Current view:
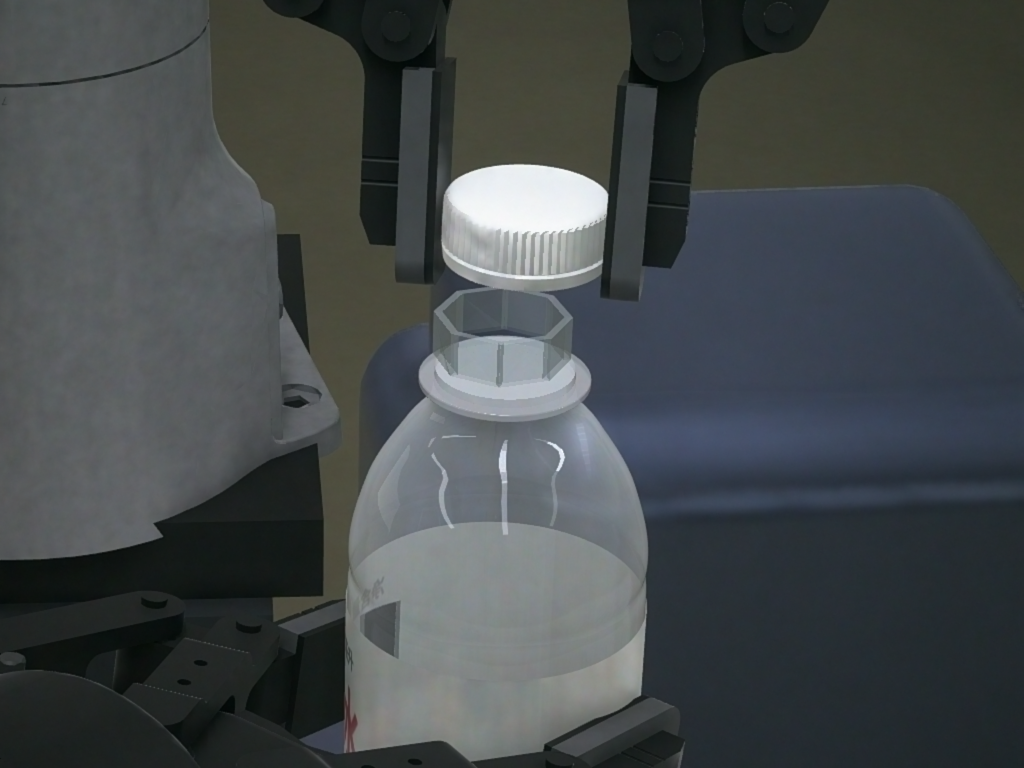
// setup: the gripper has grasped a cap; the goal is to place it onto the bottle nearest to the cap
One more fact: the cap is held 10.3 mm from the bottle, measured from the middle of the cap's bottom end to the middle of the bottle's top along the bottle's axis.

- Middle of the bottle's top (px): (502, 314)
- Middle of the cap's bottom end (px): (525, 257)
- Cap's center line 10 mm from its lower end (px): (527, 205)
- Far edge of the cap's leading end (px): (526, 224)
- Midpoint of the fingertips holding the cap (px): (523, 245)
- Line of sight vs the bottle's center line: 64 degrees
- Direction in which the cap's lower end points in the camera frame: [-0.05, 0.89, 0.45]
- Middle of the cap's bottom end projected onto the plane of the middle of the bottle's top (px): (523, 310)
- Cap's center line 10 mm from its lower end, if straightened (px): (527, 205)
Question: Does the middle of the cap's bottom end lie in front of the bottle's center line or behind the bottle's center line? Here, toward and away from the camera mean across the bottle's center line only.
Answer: Behind
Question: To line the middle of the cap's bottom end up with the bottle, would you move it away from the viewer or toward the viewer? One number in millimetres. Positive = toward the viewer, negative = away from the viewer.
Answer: 2
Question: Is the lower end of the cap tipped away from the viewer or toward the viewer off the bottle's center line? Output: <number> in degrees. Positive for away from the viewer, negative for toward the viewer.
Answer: -1
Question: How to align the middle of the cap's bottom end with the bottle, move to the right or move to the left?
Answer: Left
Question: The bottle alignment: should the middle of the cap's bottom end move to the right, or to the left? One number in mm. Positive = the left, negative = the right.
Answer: 4
